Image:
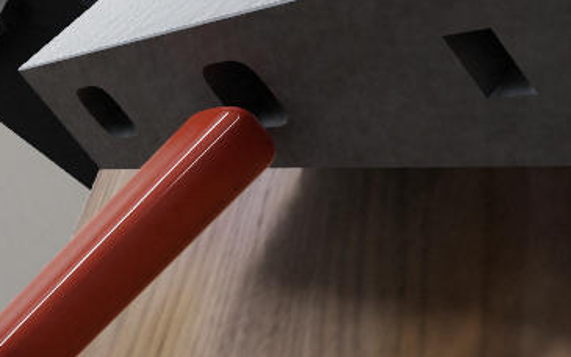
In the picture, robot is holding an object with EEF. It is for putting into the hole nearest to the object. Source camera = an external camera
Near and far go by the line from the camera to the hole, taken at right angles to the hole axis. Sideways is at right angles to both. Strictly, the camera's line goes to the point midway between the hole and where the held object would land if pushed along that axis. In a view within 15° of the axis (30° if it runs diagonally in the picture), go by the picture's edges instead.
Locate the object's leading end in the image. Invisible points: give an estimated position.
(243, 126)
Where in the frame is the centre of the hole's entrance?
(243, 95)
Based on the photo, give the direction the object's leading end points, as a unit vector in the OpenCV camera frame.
[0.61, -0.63, 0.47]
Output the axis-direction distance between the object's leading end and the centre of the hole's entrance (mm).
3.8 mm
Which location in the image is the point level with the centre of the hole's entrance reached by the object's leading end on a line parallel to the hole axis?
(258, 112)
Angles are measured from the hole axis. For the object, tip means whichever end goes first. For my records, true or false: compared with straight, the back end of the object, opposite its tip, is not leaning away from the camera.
True
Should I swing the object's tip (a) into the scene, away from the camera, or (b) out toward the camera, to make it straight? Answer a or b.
b
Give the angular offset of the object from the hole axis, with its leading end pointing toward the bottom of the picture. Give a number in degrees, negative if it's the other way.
-2
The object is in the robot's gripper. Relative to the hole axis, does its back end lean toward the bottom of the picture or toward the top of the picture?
down
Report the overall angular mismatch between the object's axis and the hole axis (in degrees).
5 degrees
